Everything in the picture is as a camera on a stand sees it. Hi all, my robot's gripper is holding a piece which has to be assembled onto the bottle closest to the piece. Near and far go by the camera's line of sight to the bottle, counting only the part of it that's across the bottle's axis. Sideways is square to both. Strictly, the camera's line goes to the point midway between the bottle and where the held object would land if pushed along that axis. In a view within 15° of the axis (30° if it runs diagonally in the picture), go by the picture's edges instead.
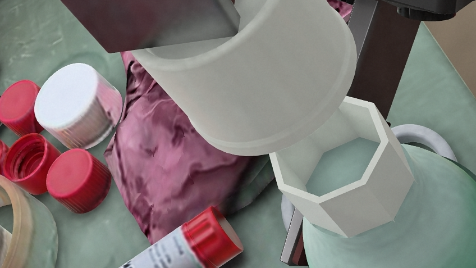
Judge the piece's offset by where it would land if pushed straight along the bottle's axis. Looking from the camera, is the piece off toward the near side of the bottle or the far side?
Near side

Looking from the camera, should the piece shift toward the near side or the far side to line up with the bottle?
Far side

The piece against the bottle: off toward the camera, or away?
toward the camera
